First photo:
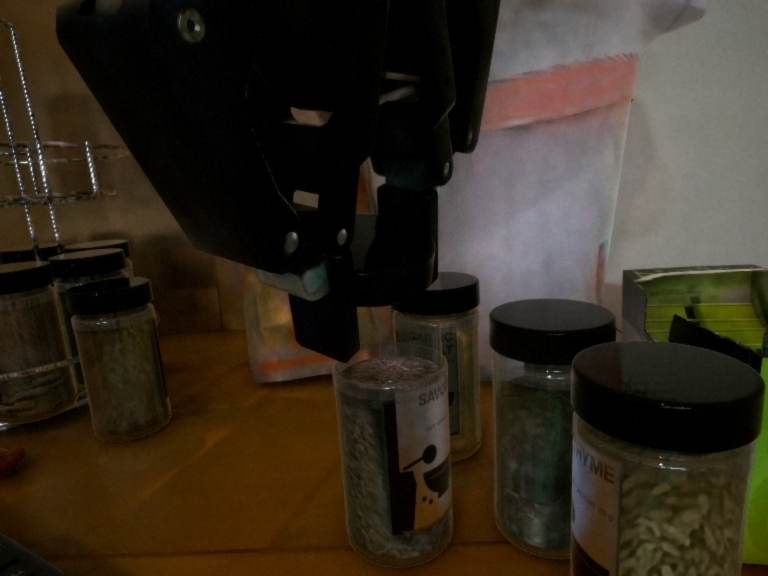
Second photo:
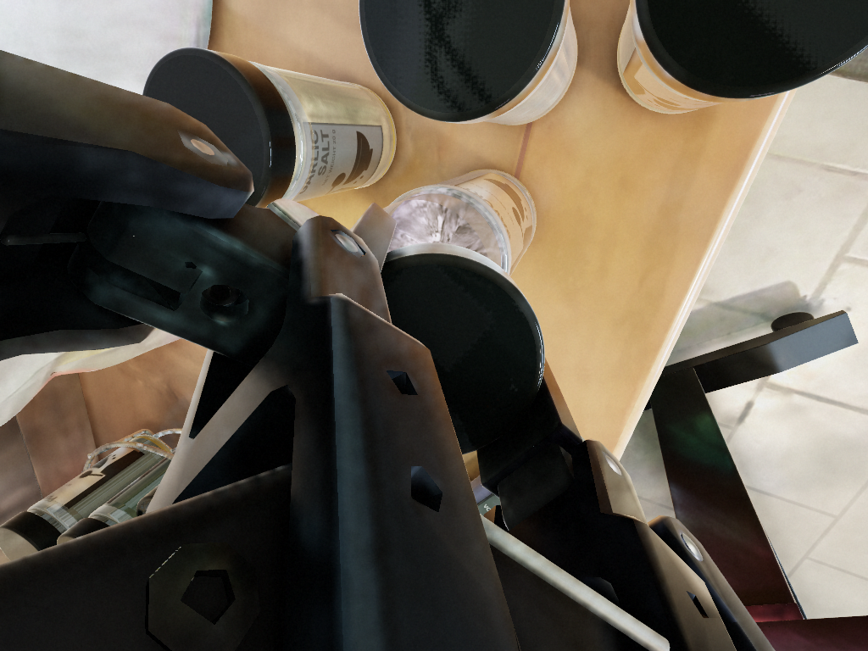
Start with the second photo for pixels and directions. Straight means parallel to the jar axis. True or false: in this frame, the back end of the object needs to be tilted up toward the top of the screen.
False
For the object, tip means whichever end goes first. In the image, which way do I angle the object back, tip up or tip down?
Tip up
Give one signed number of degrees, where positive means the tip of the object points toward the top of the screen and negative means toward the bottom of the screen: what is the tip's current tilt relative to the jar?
-3.5
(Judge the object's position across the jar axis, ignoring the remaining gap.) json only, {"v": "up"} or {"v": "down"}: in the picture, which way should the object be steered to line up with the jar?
{"v": "up"}
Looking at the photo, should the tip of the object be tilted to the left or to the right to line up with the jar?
To the right.
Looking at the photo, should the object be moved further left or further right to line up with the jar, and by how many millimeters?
Further left, 12.0 mm
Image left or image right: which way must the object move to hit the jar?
Image left
